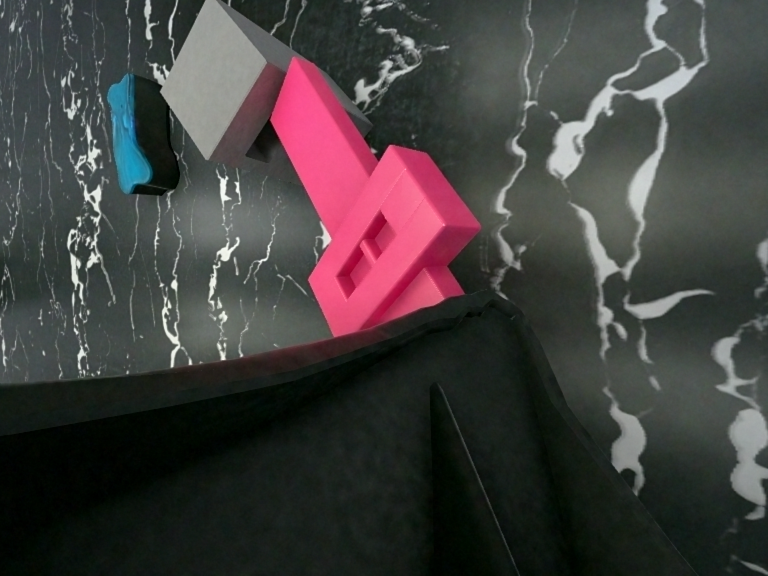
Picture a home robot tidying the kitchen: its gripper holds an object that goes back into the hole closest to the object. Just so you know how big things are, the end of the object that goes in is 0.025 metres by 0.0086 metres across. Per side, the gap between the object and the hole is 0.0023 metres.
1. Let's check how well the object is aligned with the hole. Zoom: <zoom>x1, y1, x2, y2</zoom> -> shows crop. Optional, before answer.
<zoom>180, 10, 500, 330</zoom>
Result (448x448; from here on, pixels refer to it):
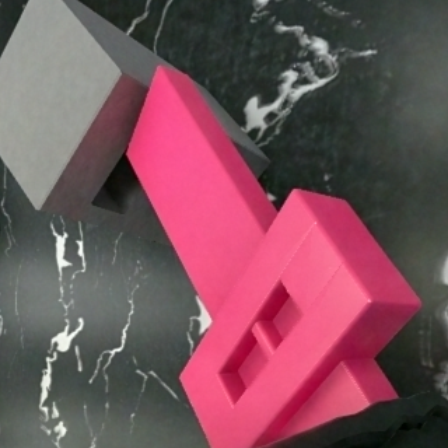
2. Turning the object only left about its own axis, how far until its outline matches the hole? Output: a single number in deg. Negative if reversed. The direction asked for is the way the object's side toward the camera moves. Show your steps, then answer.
Across its leading end, its midline runs from (139, 157) to (173, 68)
Matched to the hole, that would run from (128, 153) to (184, 74)
So it's rolled about 16° left
Answer: -16
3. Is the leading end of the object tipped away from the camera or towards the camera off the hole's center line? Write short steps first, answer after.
Leading end at (155, 115)
50 mm back along its center line: (232, 247)
If it were straight, that would be at (265, 247)
The difference has a component of 17.8 px towards the camera
At about 2.31 px/mm, that's 17.8 / 2.31 = 7.7 mm
Its rear end leans asin(7.7 / 50) = 9° that way, so its leading end points away from the camera
Answer: Away
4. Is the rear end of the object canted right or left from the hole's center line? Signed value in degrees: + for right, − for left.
-7
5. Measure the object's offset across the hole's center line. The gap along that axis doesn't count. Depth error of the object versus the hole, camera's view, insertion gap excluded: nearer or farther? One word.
nearer
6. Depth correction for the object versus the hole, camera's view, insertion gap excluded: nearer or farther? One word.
farther
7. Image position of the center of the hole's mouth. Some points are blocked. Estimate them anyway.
(134, 169)
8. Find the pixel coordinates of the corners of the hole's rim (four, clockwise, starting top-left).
(146, 117), (179, 134), (124, 215), (90, 204)
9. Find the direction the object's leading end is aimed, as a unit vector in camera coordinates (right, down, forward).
[-0.44, -0.79, 0.43]
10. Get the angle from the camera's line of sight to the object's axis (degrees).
36 deg
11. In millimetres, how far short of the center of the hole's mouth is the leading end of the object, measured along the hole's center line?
4.0 mm
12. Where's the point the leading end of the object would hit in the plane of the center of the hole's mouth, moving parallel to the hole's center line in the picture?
(147, 106)
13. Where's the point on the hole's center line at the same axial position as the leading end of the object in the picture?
(141, 178)
